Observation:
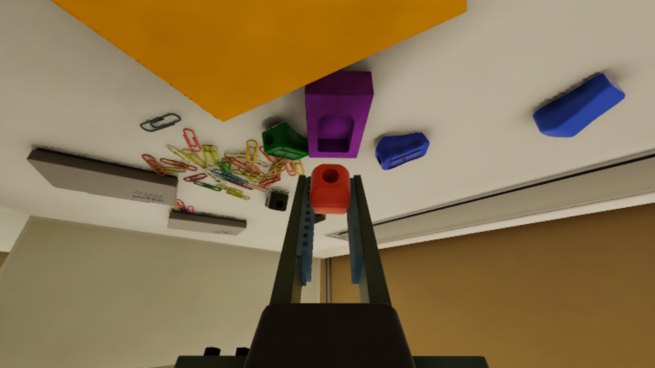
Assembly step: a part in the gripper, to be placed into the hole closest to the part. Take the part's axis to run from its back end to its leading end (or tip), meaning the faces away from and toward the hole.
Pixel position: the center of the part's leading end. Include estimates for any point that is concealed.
(330, 183)

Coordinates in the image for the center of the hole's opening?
(334, 135)

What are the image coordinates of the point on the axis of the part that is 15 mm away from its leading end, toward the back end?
(329, 208)

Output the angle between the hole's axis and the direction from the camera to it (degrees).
52 degrees

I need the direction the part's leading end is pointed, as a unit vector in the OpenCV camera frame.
[0.02, -0.84, 0.54]

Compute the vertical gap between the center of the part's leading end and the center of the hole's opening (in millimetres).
33 mm

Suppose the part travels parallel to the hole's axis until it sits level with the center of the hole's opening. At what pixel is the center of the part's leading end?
(329, 133)

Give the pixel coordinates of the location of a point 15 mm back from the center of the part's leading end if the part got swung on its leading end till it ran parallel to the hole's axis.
(330, 209)

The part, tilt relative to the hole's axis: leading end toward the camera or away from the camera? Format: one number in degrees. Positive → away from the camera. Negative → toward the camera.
7

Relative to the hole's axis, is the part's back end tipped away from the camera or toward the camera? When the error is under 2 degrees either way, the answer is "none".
Toward

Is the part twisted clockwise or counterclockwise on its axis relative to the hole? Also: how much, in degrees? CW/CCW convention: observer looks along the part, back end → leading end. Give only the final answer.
Counterclockwise, 2 degrees

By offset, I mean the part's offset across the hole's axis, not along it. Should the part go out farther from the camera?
Yes

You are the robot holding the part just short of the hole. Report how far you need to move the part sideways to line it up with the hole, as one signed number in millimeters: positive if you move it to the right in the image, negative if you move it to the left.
+3 mm

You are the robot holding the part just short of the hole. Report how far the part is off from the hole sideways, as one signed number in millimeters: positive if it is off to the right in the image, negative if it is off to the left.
-3 mm
